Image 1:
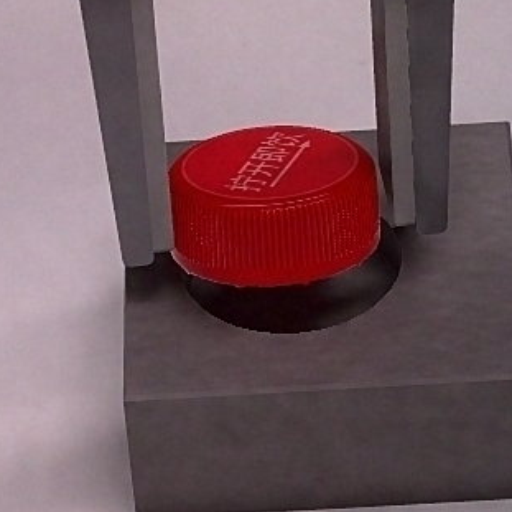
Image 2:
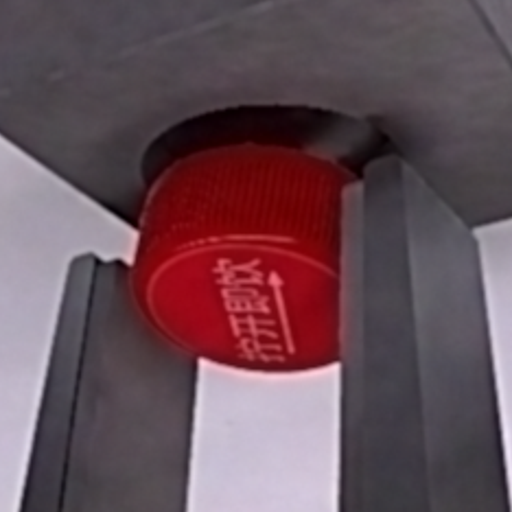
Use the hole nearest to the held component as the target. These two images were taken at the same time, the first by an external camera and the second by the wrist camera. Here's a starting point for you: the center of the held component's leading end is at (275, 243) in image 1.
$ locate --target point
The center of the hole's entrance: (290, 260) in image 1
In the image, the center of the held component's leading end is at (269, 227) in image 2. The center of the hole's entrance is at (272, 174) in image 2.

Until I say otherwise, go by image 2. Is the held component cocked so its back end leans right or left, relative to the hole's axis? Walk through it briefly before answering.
Leading end at (269, 227)
10 mm back along its center line: (258, 294)
If it were straight, that would be at (269, 304)
The difference has a component of 10.9 px left
At about 8.72 px/mm, that's 10.9 / 8.72 = 1.2 mm
Its back end leans asin(1.2 / 10) = 7° that way, so its leading end points right
=> Left
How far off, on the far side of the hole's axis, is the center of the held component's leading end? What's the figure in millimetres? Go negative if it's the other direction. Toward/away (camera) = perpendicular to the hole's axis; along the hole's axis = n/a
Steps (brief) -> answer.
Image 2: leading end at (269, 227), hole at (272, 174)
Image 1: leading end at (275, 243), hole at (290, 260)
Let g be the gap along the axis, d the offset away from image 2's camera, and s the offset to the right in image 2
s ≈ -0.5 mm
In image 2 it looks 6.4 mm out along the axis: 0.88 g + 0.48 d = 6.4
In image 1 it looks 2.5 mm out along the axis: 0.76 g - 0.56 d - 0.32 s = 2.5
Solving: g = 5.5 mm, d = 3.3 mm
=> +3.3
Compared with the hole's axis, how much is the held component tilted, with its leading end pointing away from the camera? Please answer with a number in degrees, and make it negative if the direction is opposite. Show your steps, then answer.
If it were straight, the held component would be seen about 64° from end-on
It's seen about 51° from end-on
Its back end leans 64 - 51 = 13° closer to the camera, so its leading end points farther from the camera
=> +13
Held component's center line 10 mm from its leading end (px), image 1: (270, 179)
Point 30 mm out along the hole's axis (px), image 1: (279, 93)
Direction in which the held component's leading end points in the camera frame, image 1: [0.08, 0.89, 0.45]
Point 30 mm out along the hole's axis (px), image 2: (275, 416)
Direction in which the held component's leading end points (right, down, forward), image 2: [0.08, -0.64, 0.76]
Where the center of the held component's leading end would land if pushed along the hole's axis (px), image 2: (268, 187)
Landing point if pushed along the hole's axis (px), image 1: (277, 273)
